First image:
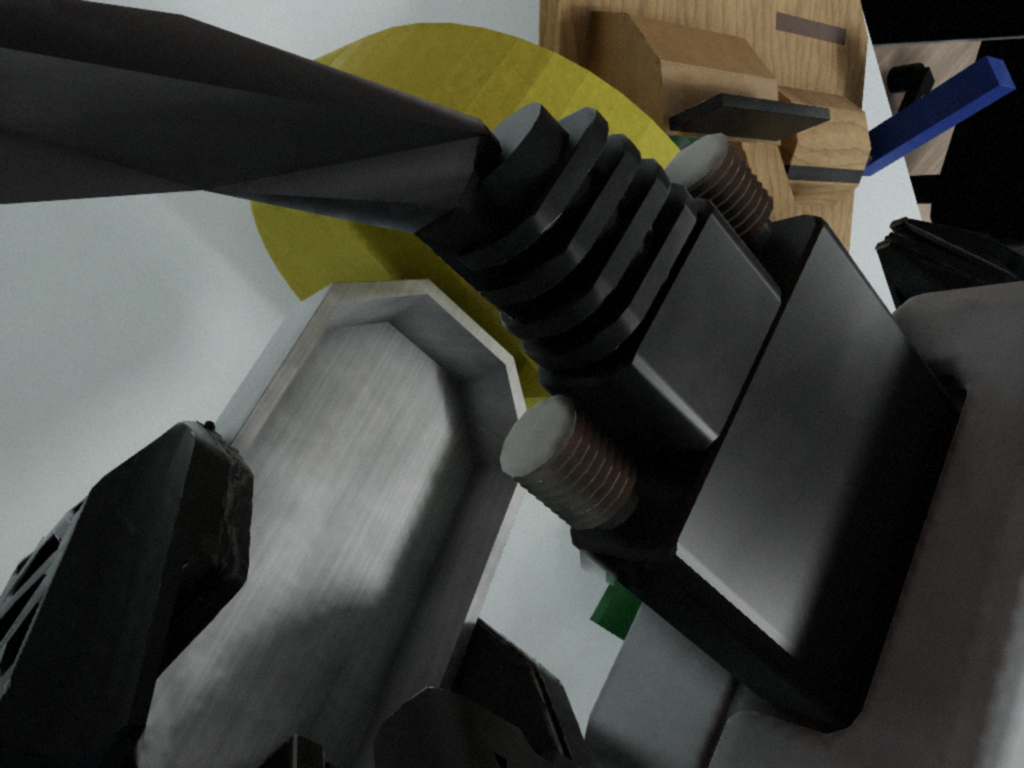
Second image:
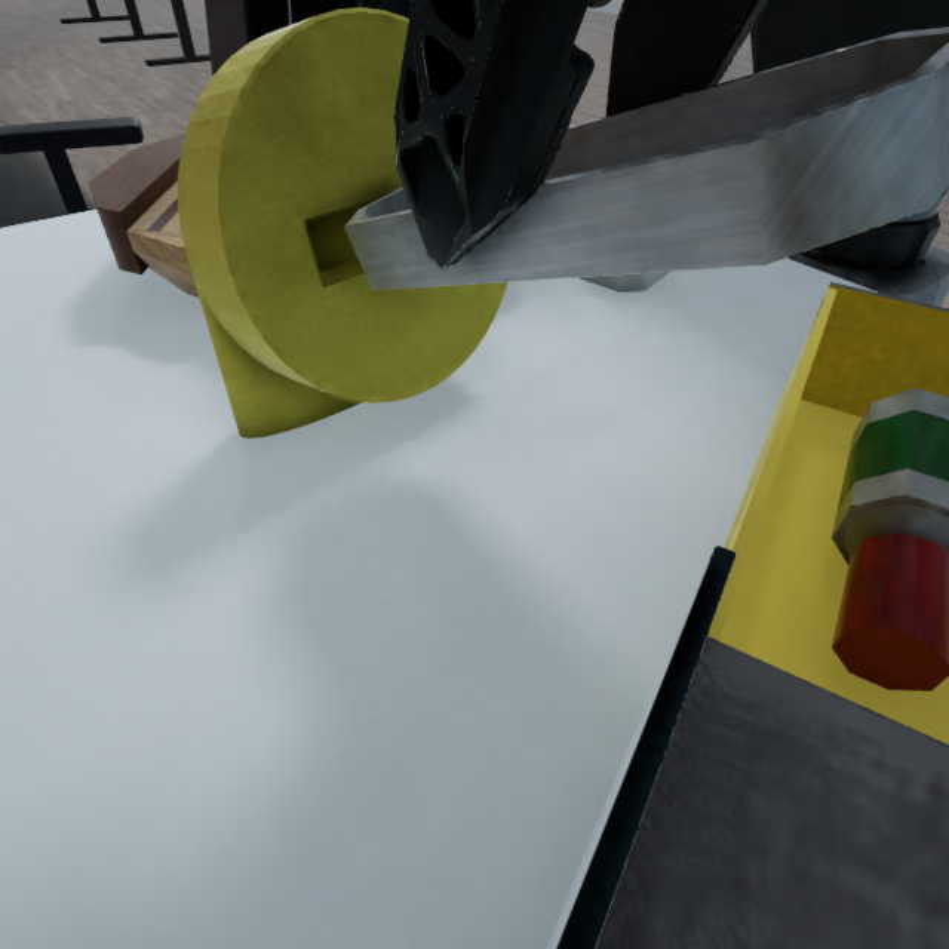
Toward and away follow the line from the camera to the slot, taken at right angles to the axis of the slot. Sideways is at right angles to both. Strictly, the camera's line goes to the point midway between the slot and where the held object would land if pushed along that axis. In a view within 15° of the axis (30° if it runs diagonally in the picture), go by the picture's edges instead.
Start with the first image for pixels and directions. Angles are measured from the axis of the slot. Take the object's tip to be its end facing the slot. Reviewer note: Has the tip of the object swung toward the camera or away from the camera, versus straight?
The tip has swung 6° away from the camera.

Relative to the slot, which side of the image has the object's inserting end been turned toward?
Left

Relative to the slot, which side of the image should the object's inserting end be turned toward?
Right

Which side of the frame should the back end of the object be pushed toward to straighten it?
Left

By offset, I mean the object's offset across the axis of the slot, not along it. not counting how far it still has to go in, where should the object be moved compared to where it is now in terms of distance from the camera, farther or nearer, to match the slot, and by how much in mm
farther, 2.6 mm

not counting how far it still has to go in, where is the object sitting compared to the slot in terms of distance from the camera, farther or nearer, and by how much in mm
nearer, 2.6 mm

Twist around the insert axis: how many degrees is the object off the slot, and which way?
8°, counterclockwise

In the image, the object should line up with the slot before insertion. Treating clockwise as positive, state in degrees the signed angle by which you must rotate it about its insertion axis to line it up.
+8°

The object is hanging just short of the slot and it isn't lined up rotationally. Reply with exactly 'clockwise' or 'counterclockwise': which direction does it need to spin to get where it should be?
clockwise
